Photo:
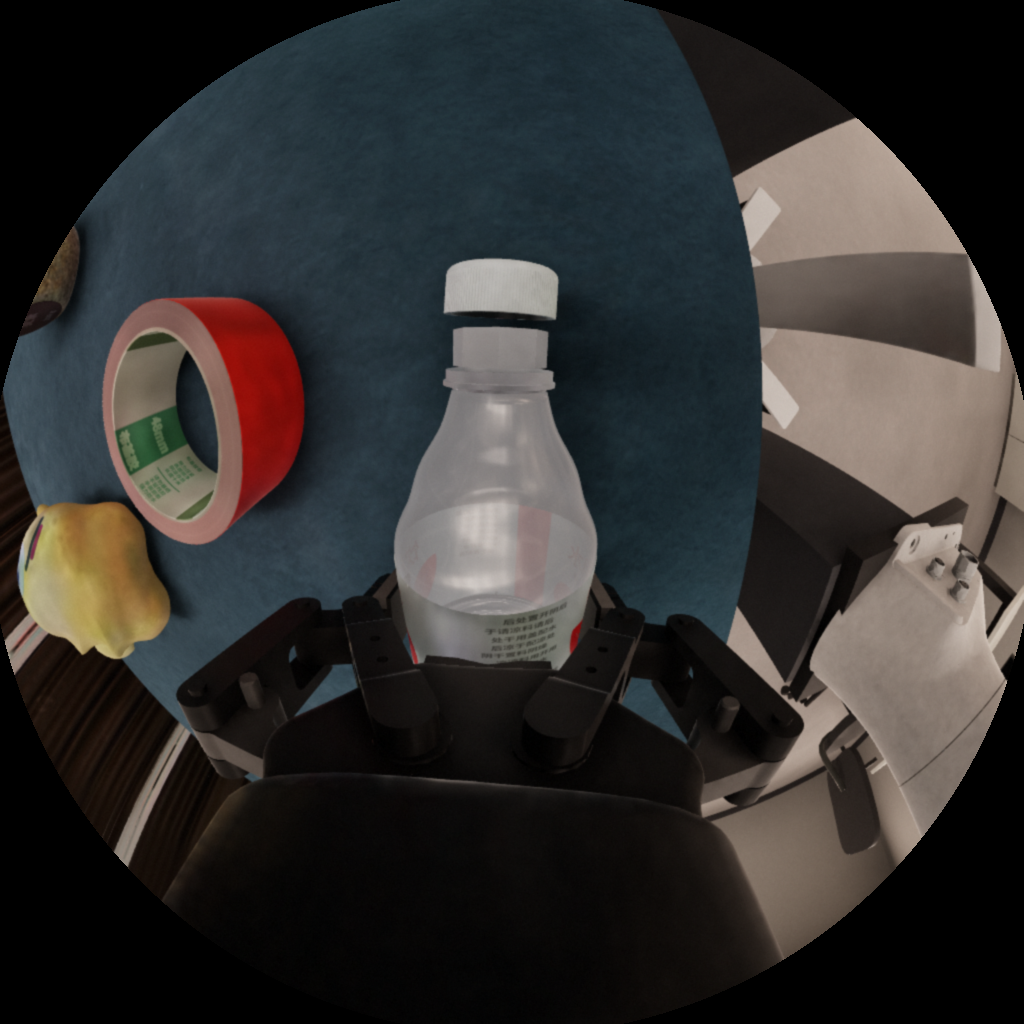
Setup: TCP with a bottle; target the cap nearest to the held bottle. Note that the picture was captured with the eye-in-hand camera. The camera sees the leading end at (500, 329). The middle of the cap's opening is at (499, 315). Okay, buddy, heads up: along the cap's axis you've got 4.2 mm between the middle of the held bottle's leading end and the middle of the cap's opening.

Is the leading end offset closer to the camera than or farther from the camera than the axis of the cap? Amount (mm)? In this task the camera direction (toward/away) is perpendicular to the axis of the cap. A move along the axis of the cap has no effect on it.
Hard to tell from this view: probably between 20 mm closer and 0 mm. A closer look or another angle would help.
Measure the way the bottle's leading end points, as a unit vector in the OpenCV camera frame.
[0.04, -0.90, -0.44]
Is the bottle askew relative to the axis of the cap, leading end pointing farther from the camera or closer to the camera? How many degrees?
Farther, 1°
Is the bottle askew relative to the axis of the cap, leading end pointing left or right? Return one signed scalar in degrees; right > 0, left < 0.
-1
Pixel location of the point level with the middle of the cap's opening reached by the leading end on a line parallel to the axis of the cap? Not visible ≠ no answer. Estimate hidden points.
(501, 314)
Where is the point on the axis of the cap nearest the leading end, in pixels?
(498, 329)
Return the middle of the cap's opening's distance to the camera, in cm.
10.8 cm
